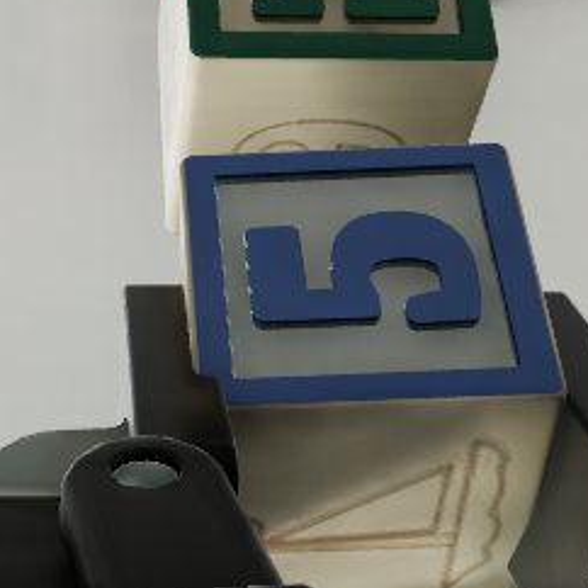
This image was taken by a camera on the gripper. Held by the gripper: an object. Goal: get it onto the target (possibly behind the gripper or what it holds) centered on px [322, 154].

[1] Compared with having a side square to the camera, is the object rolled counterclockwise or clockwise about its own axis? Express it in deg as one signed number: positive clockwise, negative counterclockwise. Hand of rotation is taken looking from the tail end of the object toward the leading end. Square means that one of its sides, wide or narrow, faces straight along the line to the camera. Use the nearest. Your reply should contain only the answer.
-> 9
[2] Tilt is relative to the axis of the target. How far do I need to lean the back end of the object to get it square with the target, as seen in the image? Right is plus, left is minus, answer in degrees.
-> -2°
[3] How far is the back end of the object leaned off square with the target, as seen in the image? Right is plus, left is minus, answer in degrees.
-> 2°
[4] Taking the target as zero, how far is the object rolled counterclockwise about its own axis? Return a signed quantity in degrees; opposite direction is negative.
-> 4
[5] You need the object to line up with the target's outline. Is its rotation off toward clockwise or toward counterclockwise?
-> It's off toward counterclockwise.
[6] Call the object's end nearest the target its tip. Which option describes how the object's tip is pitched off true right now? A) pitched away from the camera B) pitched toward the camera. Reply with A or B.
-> A
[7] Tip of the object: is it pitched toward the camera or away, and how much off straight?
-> Away, 9°
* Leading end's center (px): (332, 259)
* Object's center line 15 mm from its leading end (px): (350, 382)
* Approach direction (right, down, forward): [-0.01, -0.83, 0.55]
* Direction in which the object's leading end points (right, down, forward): [-0.01, -0.74, 0.68]
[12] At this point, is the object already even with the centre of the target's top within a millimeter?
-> No
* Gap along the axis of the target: 12.8 mm
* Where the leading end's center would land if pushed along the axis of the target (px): (321, 153)
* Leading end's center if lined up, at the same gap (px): (334, 261)
